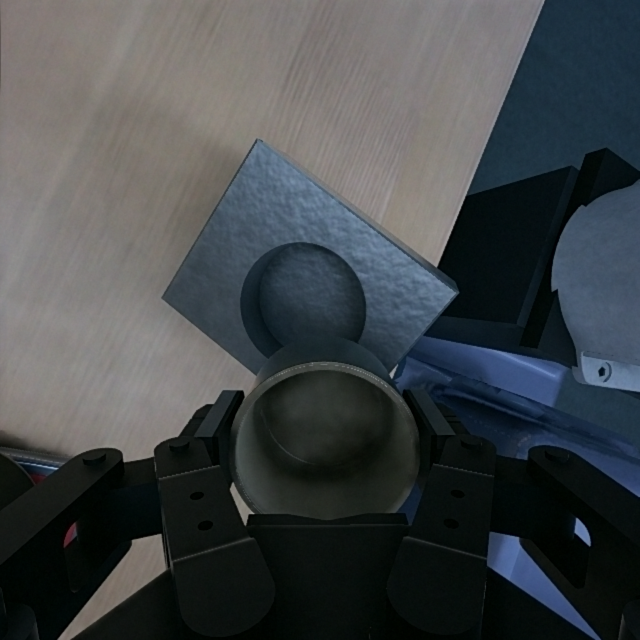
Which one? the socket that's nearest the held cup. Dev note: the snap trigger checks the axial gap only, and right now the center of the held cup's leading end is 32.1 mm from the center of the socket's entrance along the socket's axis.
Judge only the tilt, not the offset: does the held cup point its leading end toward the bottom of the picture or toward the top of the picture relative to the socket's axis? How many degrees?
1° down
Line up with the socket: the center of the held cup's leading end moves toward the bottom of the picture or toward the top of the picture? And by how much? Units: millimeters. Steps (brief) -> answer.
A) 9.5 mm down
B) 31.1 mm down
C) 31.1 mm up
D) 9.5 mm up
Leading end at (323, 406), socket at (301, 308)
Gap along the axis ≈ 32.1 mm
Pushed straight in, it lands at (340, 379)
Its miss has a component of 67.9 px toward the bottom of the picture
Scale that way ≈ 2.18 px/mm
Offset = 67.9 / 2.18 = 31.1 mm
So: C
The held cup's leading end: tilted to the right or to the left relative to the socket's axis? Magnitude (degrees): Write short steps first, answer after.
Leading end at (323, 406)
30 mm back along its center line: (324, 442)
If it were straight, that would be at (300, 442)
The difference has a component of 23.2 px to the right
At about 3.12 px/mm, that's 23.2 / 3.12 = 7.4 mm
Its back end leans asin(7.4 / 30) = 14° that way, so its leading end points to the left
So: 14° left
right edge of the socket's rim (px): (366, 311)
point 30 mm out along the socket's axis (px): (278, 322)
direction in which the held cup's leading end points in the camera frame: [0.00, -0.18, 0.98]
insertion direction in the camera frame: [0.25, -0.19, 0.95]
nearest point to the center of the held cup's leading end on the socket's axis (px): (276, 323)
